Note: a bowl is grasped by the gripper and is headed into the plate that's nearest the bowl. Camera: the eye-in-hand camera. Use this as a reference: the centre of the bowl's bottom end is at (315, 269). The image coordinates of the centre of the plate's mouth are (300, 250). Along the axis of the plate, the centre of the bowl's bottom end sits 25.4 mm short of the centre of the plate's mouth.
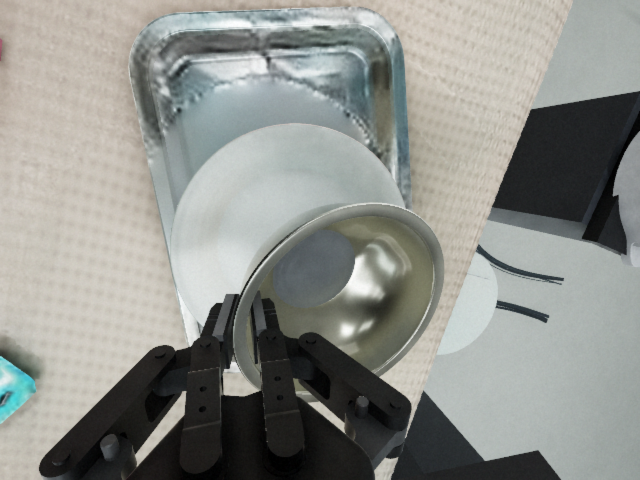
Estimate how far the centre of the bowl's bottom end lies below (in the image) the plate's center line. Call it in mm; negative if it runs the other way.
7.9
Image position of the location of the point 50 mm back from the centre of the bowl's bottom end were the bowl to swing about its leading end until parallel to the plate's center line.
(336, 295)
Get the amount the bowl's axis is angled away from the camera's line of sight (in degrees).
39 deg
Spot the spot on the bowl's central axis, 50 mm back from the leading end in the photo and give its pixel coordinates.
(347, 311)
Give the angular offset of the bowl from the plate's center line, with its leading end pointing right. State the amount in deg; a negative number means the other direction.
-9
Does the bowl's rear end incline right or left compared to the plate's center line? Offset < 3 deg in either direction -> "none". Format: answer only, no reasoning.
Right
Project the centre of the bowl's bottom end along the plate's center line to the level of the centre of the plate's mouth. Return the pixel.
(307, 260)
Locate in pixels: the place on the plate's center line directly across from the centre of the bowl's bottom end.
(308, 259)
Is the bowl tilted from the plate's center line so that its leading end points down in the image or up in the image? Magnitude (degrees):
Up, 13 deg
